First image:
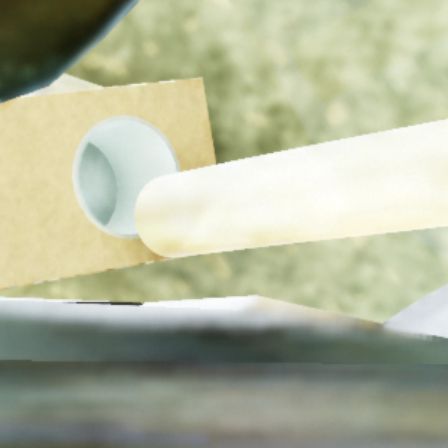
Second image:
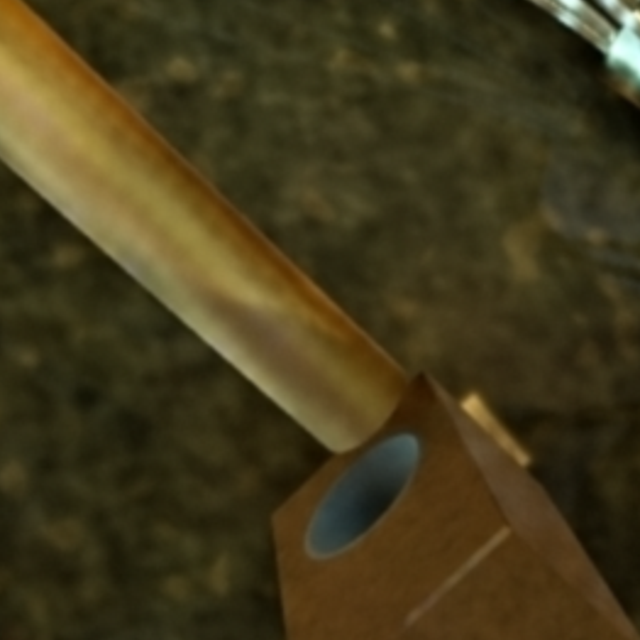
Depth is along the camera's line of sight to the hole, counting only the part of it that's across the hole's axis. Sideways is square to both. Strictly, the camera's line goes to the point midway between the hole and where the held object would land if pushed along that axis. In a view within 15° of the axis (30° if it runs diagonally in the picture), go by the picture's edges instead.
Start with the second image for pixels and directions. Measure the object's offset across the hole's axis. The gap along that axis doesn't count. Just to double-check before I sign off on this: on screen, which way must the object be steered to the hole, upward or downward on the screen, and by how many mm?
Downward, 8 mm

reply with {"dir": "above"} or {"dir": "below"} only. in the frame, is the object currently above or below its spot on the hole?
{"dir": "above"}
